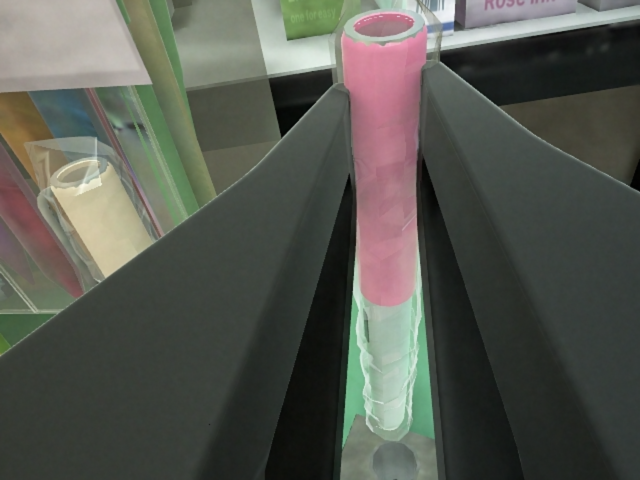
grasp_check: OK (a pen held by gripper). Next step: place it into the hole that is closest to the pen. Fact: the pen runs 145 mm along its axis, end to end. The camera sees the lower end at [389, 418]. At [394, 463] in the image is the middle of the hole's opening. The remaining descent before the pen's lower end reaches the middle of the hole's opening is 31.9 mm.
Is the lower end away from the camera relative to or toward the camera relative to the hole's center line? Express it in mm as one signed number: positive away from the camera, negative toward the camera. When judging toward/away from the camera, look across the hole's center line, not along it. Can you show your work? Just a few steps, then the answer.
Lower end at [389, 418], hole at [394, 463]
Gap along the axis ≈ 31.9 mm
Pushed straight in, it lands at [392, 458]
Its miss has a component of 4.5 px away from the camera
Scale that way ≈ 2.54 px/mm
Offset = 4.5 / 2.54 = 1.8 mm
Final answer: 1.8
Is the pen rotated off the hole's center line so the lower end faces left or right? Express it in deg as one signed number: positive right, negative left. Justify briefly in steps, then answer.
Lower end at [389, 418]
50 mm back along its center line: [388, 348]
If it were straight, that would be at [381, 331]
The difference has a component of 5.4 px right
At about 3.54 px/mm, that's 5.4 / 3.54 = 1.5 mm
Its top leans asin(1.5 / 50) = 2° that way, so its lower end points left
Final answer: -2
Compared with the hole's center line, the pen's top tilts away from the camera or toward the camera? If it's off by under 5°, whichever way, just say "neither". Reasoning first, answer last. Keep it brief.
If it were straight, the pen would be seen about 28° from end-on
It's seen about 21° from end-on
Its top leans 28 - 21 = 7° toward the camera, so its lower end points away from the camera
Final answer: Toward
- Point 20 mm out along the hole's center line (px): [392, 439]
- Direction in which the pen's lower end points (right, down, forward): [0.12, 0.68, 0.72]
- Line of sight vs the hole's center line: 23°
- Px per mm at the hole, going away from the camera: 2.6
